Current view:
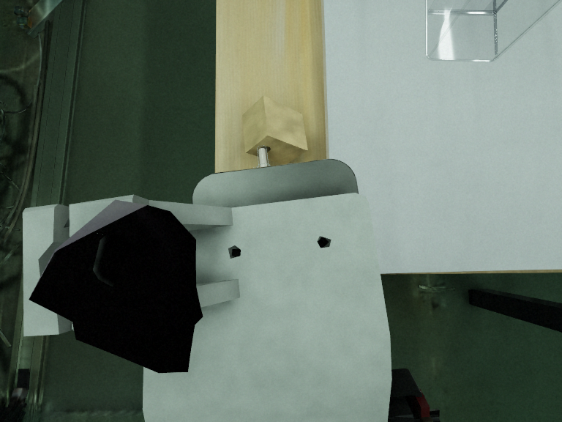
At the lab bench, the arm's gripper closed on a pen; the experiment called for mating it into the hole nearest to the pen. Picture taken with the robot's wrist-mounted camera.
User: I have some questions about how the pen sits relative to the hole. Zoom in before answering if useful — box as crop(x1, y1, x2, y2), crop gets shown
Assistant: crop(210, 100, 310, 200)
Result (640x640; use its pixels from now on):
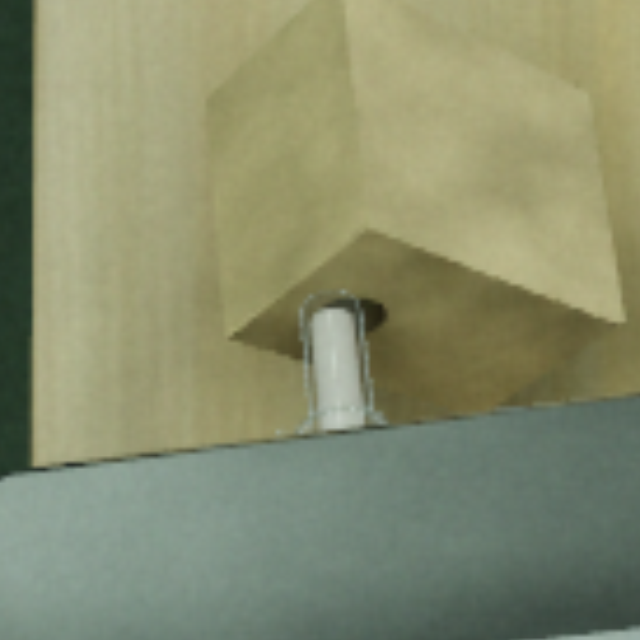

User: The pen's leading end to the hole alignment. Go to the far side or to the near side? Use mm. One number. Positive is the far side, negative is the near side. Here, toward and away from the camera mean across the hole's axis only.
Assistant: +3

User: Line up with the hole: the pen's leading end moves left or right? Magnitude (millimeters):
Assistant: Right, 2 mm

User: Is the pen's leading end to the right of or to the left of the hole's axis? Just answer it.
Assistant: Left
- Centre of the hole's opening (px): (350, 317)
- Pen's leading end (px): (330, 304)
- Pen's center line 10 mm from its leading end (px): (338, 380)
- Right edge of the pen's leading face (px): (359, 301)
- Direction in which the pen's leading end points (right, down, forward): [-0.11, -0.90, 0.41]
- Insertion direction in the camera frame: [-0.11, -0.93, 0.34]

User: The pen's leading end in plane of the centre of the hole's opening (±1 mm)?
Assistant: Yes
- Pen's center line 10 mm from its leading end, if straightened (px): (338, 384)
